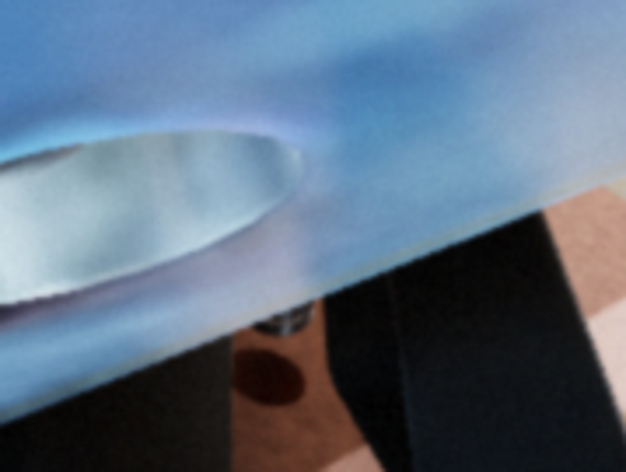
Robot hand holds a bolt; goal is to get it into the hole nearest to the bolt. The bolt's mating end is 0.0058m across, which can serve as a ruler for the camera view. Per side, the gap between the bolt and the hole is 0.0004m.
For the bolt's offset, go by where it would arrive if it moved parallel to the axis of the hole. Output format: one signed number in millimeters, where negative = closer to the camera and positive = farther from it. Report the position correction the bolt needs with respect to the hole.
-4

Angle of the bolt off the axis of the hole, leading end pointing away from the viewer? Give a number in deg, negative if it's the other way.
6

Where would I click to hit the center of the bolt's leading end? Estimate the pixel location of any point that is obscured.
[276, 319]

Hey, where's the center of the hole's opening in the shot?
[265, 376]

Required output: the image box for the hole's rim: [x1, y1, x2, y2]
[224, 347, 305, 406]

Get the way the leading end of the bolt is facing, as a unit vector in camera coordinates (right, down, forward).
[-0.08, 0.87, 0.49]

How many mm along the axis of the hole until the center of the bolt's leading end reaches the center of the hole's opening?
2 mm

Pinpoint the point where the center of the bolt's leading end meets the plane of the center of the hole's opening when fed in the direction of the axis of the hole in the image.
[268, 341]
